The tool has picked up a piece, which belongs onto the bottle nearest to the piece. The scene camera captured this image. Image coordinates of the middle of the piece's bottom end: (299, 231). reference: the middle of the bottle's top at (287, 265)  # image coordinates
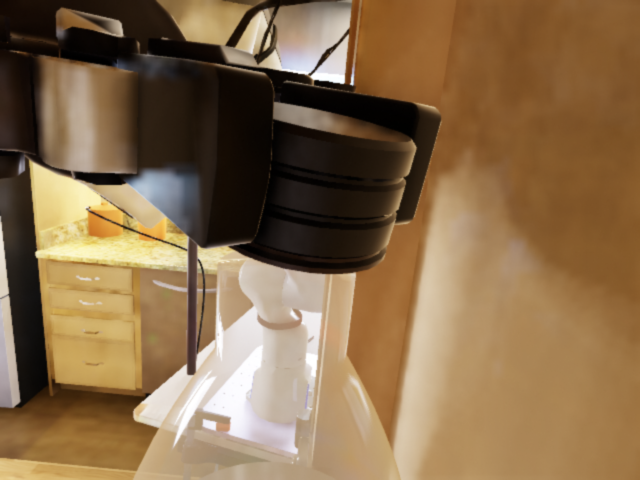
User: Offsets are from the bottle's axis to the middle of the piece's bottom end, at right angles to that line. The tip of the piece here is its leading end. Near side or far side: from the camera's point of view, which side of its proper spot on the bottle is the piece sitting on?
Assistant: Near side
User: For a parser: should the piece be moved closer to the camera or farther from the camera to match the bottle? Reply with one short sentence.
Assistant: It should be moved farther from the camera.
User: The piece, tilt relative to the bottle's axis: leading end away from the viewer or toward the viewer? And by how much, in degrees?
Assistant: Away, 8 degrees
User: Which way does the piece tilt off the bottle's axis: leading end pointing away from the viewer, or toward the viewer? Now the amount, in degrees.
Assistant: Away, 8 degrees
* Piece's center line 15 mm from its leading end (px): (316, 143)
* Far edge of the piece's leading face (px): (301, 204)
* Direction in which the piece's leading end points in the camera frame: [-0.20, 0.90, 0.38]
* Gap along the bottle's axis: 7.4 mm
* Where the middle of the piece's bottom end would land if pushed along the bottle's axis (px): (296, 273)
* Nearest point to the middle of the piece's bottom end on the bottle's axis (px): (290, 226)
